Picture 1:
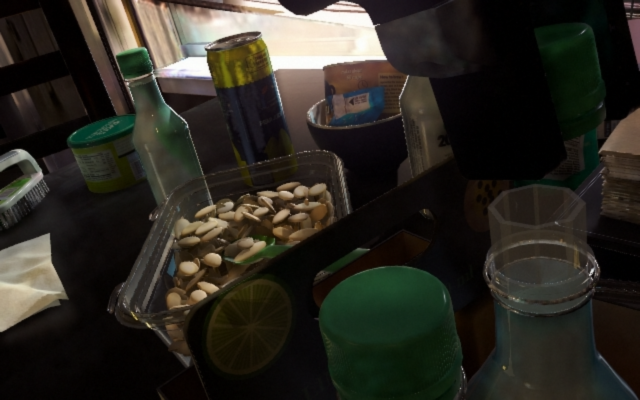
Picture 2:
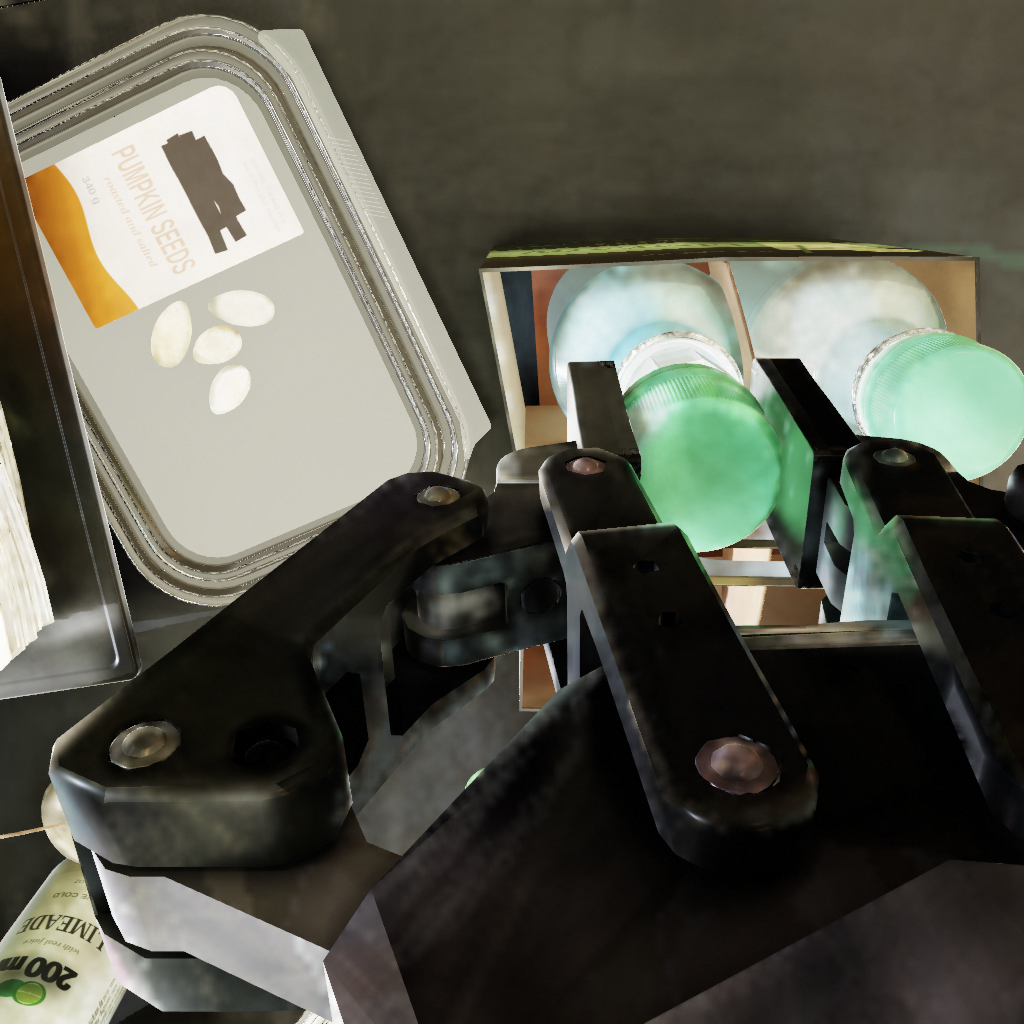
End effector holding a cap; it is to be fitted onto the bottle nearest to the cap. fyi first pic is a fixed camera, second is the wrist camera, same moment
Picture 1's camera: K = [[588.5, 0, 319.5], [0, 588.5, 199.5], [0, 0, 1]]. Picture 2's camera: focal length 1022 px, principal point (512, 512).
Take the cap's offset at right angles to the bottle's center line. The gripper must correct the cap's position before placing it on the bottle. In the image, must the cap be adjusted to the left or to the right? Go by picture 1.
To the left
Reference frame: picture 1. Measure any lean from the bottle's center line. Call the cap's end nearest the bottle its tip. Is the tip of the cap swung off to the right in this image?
Yes.
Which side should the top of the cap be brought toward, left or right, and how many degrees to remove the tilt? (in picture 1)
Right, 7°
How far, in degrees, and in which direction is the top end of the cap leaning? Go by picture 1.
7° to the left
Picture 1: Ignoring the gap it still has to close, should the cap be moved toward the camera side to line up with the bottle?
Yes
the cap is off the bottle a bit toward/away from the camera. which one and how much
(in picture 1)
away, 3.1 mm
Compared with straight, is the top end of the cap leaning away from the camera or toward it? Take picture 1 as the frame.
Away
